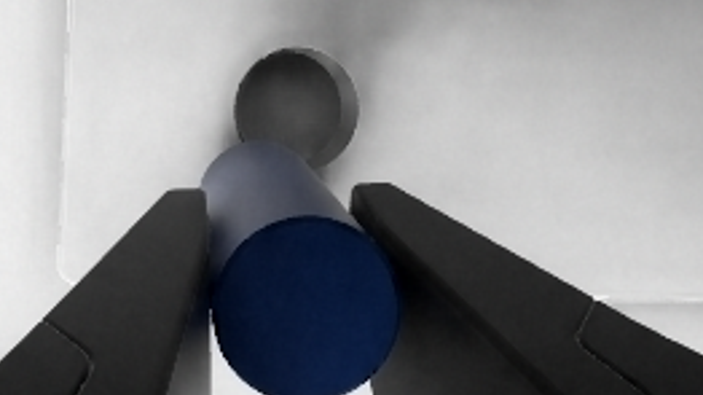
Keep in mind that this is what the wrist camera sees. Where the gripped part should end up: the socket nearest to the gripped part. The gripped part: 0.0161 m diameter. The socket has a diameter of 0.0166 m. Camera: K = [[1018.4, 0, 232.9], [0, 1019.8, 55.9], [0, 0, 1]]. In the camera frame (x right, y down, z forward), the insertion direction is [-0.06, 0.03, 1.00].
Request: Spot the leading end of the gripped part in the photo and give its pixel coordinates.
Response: [258, 200]
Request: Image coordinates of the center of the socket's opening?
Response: [297, 109]
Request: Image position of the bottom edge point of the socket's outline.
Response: [297, 171]
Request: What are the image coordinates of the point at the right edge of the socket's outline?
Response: [358, 109]
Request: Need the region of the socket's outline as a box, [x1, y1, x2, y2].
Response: [235, 47, 358, 171]
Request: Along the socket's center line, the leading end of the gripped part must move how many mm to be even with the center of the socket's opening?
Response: Hard to tell when looking along the axis: about 0 to 6 mm. A side view would help.
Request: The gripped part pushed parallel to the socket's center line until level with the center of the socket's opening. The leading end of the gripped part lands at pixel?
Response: [256, 198]
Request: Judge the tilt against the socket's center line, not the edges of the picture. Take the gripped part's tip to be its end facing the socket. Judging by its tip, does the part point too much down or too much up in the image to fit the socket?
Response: up
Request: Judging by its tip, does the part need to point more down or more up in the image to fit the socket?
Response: down
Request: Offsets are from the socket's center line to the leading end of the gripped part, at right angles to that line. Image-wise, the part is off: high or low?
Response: Low
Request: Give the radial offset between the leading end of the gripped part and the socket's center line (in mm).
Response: 13 mm
